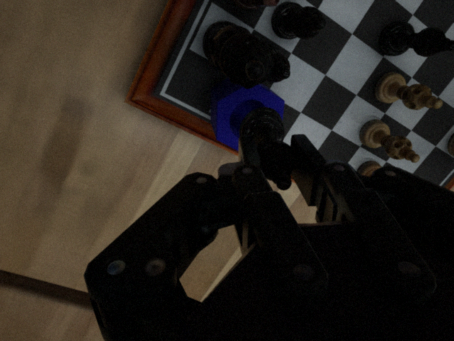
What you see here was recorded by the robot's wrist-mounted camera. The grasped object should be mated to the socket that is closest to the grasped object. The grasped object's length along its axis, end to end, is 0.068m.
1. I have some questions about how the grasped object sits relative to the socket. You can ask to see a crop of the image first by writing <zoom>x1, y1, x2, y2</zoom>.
<zoom>170, 60, 360, 250</zoom>
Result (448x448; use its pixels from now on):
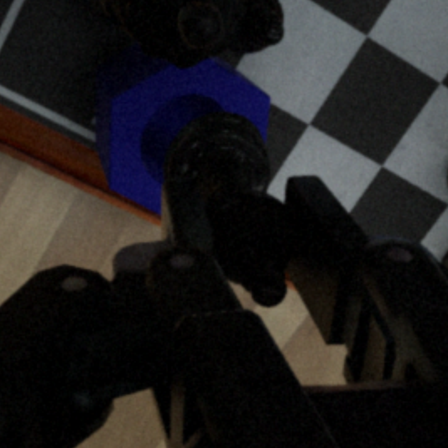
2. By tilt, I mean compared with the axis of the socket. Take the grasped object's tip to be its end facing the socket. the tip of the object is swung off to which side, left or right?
right
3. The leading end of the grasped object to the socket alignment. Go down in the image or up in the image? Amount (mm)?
7.7 mm down
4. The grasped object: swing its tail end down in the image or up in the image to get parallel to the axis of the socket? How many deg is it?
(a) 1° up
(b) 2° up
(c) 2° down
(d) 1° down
b
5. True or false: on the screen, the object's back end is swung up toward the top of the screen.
False
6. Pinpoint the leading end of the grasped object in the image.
(217, 164)
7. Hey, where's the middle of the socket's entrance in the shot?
(189, 143)
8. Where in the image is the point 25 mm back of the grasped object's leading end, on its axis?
(232, 202)
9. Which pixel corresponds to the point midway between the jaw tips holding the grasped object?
(238, 215)
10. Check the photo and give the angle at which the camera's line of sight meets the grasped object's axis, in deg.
23
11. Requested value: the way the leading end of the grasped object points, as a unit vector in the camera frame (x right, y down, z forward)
[-0.05, -0.48, 0.88]
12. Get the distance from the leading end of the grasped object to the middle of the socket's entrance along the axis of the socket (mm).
43.3
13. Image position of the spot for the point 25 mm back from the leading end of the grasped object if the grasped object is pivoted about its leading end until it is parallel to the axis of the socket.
(242, 198)
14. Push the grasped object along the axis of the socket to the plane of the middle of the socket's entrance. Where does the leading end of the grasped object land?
(185, 121)
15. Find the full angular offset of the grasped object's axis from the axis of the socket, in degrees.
6
